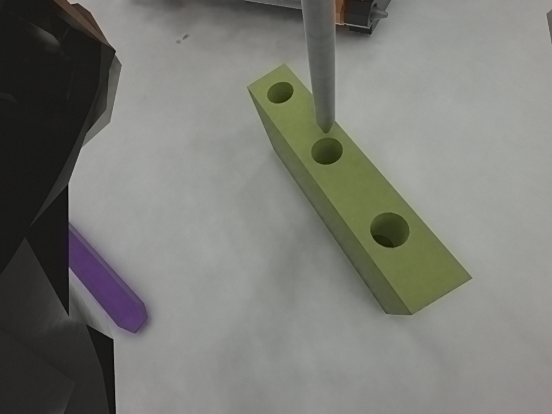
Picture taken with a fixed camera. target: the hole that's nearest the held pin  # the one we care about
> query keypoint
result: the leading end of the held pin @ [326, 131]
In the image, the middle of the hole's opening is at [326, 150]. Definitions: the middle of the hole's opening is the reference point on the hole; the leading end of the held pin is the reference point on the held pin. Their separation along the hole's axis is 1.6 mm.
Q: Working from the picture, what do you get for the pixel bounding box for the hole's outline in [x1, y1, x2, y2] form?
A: [311, 137, 342, 164]

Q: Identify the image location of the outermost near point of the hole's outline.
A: [328, 164]

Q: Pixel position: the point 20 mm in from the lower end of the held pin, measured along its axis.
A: [323, 90]

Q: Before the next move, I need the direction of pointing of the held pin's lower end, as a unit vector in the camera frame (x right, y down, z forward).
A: [0.21, 0.26, 0.94]

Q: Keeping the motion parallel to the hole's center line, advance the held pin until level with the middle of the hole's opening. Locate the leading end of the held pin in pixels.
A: [326, 133]

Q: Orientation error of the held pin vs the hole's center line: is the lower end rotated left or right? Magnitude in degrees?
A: 1 degree left

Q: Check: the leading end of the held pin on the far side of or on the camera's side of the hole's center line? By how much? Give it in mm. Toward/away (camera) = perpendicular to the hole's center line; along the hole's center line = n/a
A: 7 mm to the far side

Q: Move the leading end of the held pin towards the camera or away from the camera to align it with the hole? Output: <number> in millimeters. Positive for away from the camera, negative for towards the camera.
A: -7

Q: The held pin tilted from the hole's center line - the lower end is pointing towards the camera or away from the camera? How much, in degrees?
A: 5 degrees away
